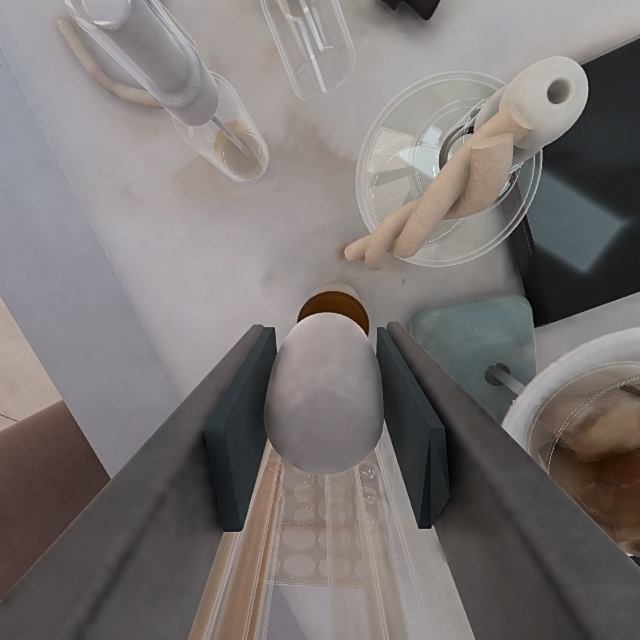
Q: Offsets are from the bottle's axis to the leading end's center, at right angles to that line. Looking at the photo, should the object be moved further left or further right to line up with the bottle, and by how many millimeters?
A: Further right, 1.9 mm
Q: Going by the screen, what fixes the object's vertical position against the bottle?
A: Bring it higher
